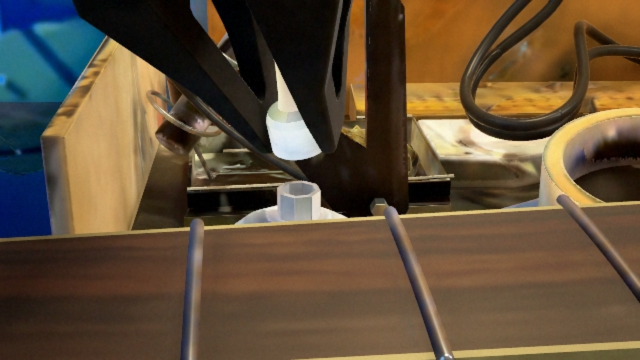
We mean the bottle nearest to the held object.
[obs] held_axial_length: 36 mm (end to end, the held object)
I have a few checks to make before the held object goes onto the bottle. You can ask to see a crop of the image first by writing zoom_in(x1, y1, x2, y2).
zoom_in(240, 80, 400, 240)
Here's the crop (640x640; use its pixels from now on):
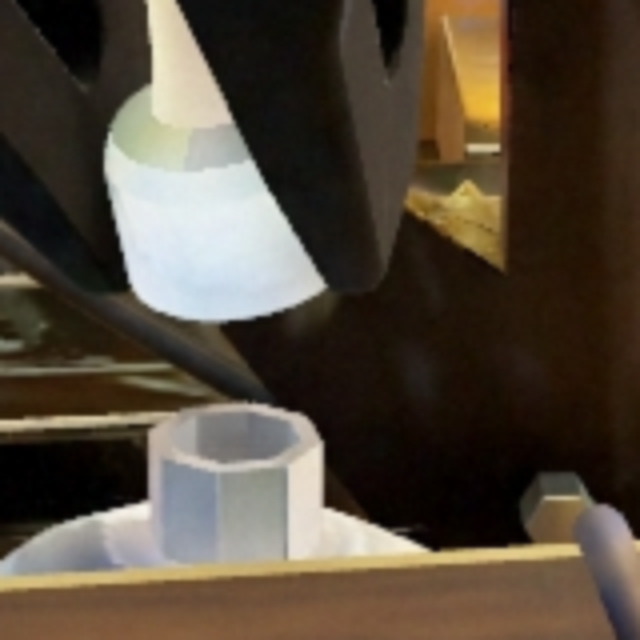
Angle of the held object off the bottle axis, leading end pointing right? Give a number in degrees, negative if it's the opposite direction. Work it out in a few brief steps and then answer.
Leading end at (243, 254)
10 mm back along its center line: (218, 133)
If it were straight, that would be at (242, 119)
The difference has a component of 24.5 px left
At about 14.52 px/mm, that's 24.5 / 14.52 = 1.7 mm
Its top leans asin(1.7 / 10) = 10° that way, so its leading end points right
Final answer: +10
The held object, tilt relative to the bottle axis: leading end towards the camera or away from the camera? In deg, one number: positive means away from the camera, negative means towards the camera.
+11
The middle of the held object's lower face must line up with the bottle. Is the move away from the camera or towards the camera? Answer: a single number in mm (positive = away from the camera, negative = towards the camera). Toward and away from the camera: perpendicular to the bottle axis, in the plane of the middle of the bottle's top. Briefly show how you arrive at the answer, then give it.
Leading end at (243, 254), bottle at (235, 436)
Gap along the axis ≈ 12.7 mm
Pushed straight on, it lands at (244, 420)
Its miss has a component of 15.6 px away from the camera
Scale that way ≈ 5.67 px/mm
Offset = 15.6 / 5.67 = 2.8 mm
Final answer: -2.8
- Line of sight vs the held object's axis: 58°
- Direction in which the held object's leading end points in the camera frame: [0.16, 0.81, 0.56]
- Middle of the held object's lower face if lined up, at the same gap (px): (234, 269)
